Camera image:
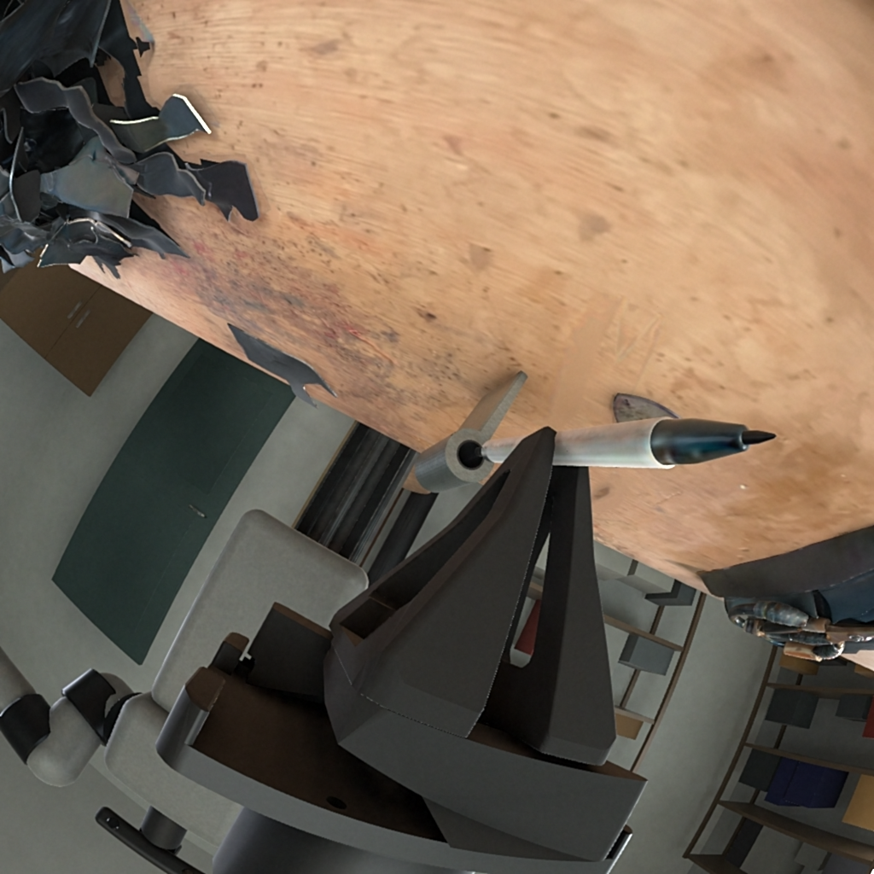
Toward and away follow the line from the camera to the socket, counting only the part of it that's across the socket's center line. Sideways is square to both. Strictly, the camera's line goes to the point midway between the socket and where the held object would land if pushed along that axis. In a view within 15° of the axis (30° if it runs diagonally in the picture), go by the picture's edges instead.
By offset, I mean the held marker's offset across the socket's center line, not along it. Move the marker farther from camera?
No

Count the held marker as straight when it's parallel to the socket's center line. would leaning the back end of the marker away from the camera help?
yes

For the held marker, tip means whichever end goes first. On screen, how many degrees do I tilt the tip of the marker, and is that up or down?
6°, down

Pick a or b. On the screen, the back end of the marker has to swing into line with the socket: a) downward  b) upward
b

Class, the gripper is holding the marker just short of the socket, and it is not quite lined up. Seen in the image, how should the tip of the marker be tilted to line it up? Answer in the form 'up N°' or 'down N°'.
down 6°
